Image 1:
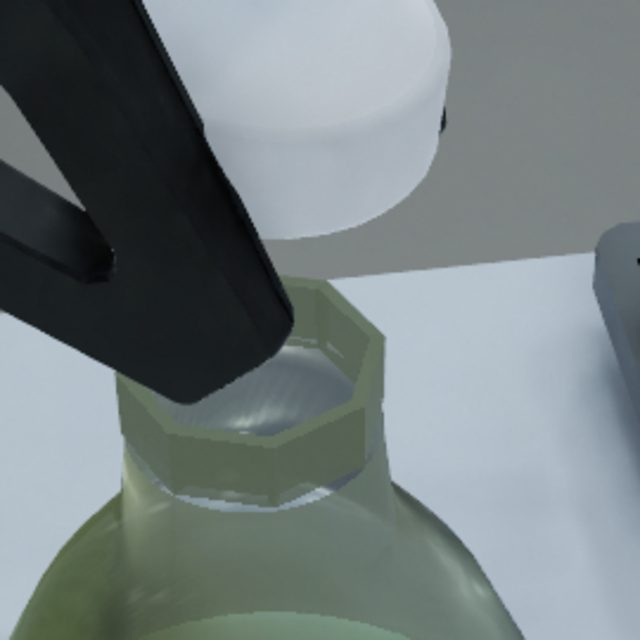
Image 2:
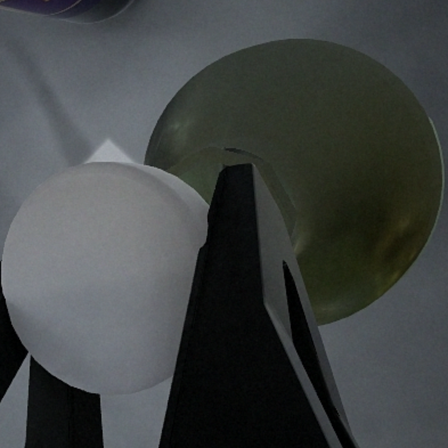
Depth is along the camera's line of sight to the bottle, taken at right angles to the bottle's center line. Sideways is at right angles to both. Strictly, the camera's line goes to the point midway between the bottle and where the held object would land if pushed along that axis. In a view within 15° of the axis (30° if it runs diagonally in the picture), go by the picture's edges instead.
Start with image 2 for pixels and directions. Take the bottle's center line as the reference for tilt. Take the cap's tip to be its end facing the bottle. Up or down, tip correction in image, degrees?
Up 6°

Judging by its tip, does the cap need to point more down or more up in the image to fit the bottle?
up

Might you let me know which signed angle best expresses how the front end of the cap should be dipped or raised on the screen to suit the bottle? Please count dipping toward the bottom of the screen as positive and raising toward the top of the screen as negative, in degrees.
-6°

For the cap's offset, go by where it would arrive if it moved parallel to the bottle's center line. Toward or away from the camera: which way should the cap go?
Toward the camera

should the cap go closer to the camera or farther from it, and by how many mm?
closer to the camera, 8 mm

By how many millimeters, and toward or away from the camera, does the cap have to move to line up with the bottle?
8 mm toward the camera.
